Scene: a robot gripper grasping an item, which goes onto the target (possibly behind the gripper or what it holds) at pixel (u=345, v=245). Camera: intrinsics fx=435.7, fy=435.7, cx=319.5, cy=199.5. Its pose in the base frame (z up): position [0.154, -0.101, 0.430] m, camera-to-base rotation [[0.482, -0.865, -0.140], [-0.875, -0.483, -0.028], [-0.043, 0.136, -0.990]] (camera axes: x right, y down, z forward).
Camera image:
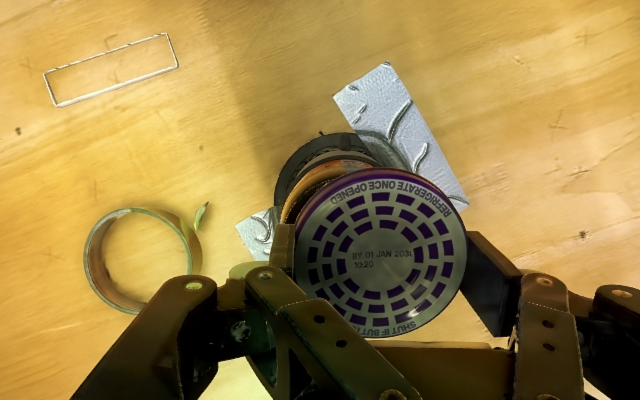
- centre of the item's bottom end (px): (376, 251)
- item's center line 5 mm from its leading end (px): (378, 257)
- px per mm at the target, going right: 2.2
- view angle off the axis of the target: 14°
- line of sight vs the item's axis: 26°
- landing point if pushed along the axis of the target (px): (369, 231)
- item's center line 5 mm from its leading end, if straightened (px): (377, 255)
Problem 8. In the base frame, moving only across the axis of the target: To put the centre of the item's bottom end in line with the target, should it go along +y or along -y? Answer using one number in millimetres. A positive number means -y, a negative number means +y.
-6.5
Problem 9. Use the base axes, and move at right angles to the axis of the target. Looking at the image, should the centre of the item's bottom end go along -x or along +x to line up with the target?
-x
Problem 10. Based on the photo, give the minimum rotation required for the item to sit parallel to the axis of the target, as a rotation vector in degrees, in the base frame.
[-9, 6, 0]
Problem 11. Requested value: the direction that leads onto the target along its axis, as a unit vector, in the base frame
[0.00, 0.00, -1.00]
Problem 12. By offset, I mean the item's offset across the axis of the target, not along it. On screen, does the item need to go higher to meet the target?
No
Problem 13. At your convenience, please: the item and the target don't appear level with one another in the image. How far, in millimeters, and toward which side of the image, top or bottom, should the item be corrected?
Toward the bottom, 6.7 mm
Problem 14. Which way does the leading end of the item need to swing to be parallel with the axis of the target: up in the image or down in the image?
down
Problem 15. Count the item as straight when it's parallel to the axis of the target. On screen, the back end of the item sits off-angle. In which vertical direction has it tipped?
Down
